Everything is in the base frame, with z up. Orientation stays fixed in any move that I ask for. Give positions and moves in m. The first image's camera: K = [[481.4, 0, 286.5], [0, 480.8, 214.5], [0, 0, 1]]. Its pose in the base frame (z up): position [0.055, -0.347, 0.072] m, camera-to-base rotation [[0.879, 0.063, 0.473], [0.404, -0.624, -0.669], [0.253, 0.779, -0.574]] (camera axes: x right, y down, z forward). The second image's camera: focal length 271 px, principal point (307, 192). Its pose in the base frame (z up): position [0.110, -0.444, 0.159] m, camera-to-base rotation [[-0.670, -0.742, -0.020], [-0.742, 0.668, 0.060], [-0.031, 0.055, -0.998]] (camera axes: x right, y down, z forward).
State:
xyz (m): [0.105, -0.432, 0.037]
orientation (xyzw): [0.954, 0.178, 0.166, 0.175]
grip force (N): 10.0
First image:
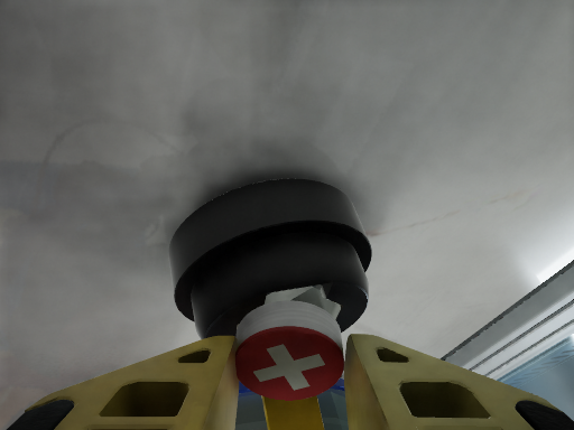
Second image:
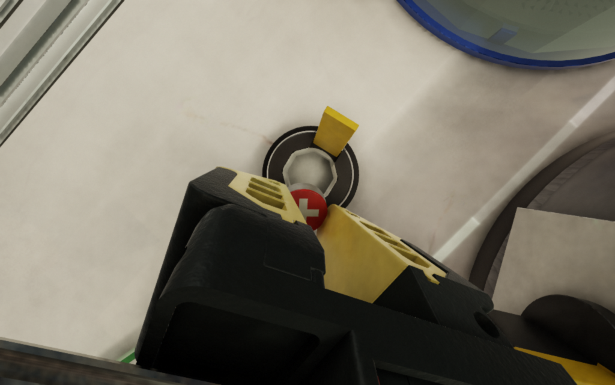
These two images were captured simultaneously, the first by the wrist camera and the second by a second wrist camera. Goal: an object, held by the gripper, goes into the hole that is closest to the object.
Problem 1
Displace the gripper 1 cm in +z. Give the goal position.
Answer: [0.105, -0.432, 0.047]
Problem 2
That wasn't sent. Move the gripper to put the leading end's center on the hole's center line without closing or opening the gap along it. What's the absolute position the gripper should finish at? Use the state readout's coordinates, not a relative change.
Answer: [0.112, -0.442, 0.037]
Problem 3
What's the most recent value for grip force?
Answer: 10.0 N
